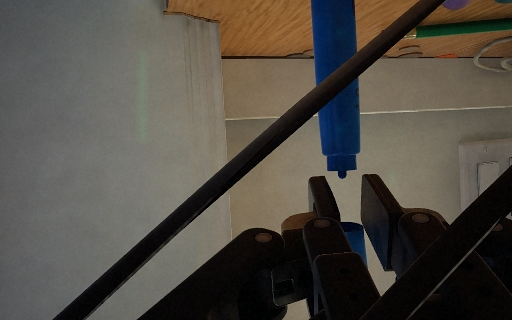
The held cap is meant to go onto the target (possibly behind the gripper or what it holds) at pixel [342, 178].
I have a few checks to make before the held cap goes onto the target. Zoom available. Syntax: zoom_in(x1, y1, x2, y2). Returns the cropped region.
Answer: zoom_in(310, 150, 410, 250)
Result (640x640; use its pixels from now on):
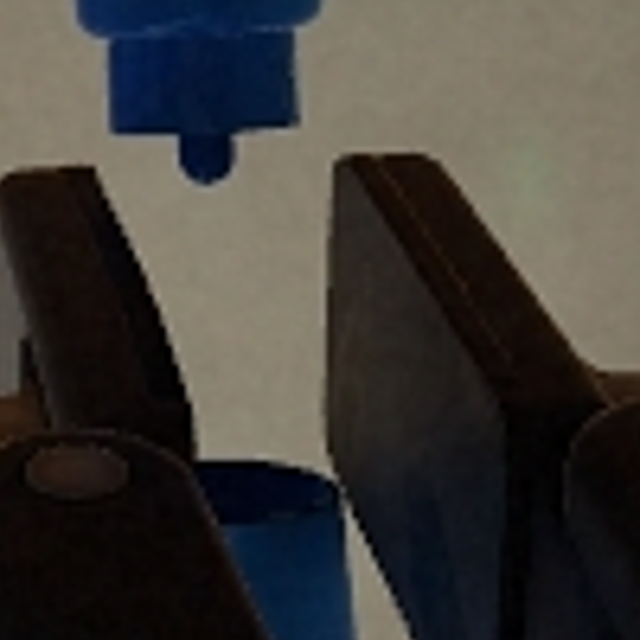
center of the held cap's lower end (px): [224, 487]
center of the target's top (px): [208, 180]
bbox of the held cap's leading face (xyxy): [108, 456, 343, 521]
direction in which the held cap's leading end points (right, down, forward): [-0.05, -0.99, -0.12]
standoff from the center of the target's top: 18.8 mm
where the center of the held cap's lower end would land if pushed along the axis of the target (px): [207, 191]
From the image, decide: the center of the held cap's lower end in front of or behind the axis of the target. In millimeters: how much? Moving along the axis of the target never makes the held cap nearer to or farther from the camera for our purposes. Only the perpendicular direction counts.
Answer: Hard to tell from this view: probably between 14.0 mm in front and 8.0 mm behind. A closer look or another angle would help.
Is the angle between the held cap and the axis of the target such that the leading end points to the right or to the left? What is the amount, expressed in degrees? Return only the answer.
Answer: right, 1°
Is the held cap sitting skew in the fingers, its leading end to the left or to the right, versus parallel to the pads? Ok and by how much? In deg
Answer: Unclear from this view: probably between 9° left and 19° right. A closer look or another angle would help.
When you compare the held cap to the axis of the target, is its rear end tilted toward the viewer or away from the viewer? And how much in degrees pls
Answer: away, 5°
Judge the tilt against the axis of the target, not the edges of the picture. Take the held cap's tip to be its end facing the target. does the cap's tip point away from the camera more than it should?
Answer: no
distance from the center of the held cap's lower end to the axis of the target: 8.2 mm
